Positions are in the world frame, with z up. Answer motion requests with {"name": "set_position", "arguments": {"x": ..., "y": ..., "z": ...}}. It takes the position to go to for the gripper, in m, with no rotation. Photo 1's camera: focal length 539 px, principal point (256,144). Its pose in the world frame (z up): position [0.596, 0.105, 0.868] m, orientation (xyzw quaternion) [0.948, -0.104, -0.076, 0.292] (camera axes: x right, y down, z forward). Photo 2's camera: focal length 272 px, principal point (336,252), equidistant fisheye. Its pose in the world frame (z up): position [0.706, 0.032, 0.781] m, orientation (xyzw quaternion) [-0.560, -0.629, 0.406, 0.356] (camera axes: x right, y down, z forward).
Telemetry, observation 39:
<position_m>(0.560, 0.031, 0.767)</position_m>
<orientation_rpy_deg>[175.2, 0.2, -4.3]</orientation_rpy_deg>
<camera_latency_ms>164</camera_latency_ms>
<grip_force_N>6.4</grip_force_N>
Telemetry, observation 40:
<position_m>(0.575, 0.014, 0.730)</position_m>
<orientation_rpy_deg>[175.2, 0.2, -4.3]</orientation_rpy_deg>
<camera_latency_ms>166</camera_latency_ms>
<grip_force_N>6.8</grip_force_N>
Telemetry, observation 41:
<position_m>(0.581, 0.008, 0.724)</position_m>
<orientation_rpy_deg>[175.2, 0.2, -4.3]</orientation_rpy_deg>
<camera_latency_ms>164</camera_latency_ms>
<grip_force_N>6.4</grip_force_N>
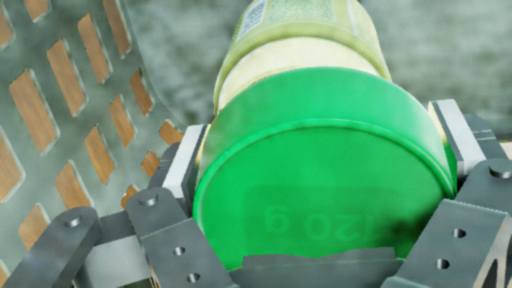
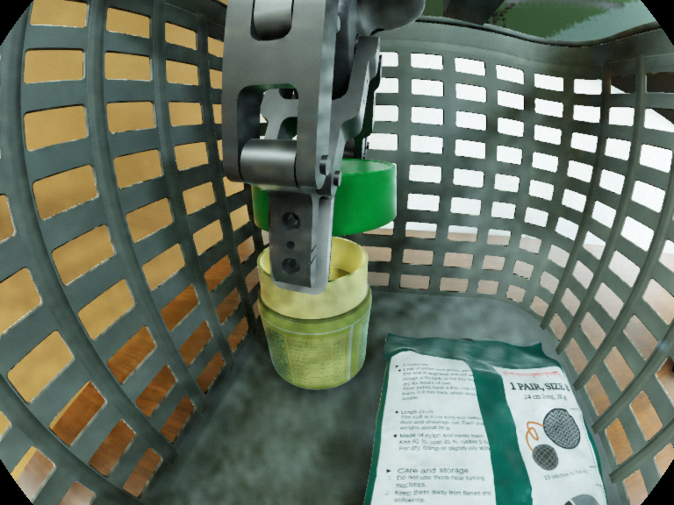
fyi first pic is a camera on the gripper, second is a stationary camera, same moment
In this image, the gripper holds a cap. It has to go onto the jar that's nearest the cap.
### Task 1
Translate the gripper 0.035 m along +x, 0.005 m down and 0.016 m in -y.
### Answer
{"name": "set_position", "arguments": {"x": 0.616, "y": -0.008, "z": 0.719}}
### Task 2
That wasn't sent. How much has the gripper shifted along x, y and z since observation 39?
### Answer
(0.021, -0.023, -0.043)
